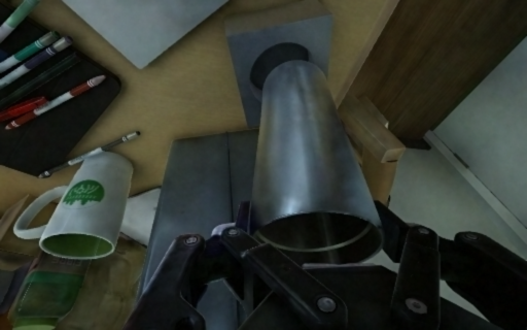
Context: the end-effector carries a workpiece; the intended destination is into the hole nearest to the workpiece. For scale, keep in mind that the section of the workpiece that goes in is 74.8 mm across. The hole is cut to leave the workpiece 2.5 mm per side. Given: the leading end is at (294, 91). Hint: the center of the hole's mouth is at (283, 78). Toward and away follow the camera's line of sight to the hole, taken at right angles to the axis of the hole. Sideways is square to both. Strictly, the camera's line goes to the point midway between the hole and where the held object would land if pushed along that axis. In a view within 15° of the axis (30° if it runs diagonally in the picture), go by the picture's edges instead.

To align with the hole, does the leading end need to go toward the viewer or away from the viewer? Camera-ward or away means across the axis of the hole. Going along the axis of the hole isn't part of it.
Toward
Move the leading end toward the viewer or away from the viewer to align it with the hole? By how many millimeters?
13.7 mm toward
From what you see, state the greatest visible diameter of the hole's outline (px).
71
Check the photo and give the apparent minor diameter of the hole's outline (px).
61
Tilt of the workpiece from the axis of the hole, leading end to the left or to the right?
Right
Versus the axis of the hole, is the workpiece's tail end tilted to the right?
No
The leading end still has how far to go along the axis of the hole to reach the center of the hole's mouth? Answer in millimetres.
14.3 mm
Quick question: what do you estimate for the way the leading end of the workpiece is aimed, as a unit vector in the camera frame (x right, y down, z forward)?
[0.03, -0.71, 0.70]
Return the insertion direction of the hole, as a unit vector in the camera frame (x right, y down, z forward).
[-0.15, -0.74, 0.66]
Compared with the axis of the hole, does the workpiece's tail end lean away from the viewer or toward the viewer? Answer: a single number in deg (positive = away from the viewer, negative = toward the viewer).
-7
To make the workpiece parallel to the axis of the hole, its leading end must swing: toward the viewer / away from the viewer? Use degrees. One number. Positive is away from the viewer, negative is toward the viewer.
-7
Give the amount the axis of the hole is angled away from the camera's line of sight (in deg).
31
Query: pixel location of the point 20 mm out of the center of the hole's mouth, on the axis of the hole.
(287, 87)
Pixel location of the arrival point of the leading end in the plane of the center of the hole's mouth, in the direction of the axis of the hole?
(291, 85)
